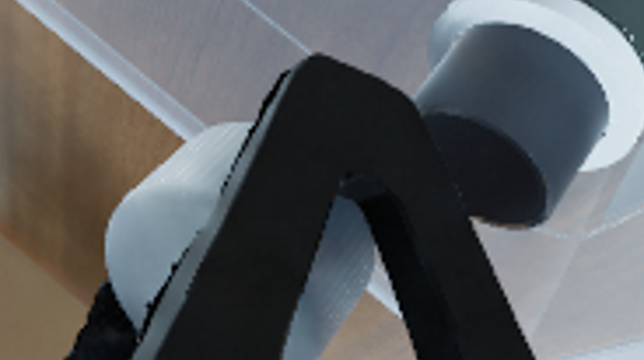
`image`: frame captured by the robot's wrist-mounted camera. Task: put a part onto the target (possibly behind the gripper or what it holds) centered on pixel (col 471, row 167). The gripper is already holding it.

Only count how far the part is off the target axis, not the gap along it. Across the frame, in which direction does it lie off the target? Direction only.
left

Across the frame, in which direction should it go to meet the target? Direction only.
right

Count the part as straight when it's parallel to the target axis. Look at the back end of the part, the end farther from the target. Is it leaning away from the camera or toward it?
Toward it

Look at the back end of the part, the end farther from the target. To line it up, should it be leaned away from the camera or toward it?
Away

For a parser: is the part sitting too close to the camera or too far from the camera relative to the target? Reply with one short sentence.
It is too far from the camera.

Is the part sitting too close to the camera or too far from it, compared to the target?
Too far

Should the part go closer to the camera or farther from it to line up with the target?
Closer
